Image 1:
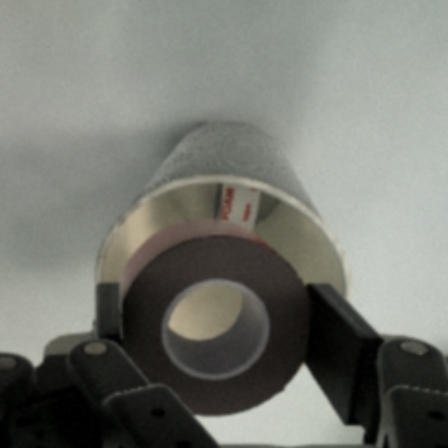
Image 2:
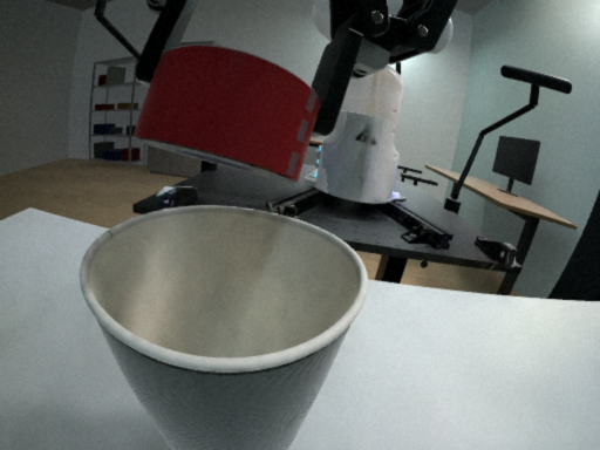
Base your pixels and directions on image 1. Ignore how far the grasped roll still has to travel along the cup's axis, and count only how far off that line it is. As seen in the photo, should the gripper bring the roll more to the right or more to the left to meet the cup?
It should bring it more to the right.
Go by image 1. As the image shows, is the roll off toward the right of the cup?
No
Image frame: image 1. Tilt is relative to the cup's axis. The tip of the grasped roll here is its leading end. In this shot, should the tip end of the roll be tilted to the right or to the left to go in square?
It should be tilted to the right.
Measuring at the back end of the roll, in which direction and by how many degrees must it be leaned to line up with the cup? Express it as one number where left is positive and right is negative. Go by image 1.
+11°
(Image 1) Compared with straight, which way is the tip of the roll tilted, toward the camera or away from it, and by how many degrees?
Away from the camera, 12°
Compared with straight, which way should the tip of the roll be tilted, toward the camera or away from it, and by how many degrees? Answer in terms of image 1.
Toward the camera, 12°
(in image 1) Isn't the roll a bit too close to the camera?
Yes
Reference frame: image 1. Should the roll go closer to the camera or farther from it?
Farther
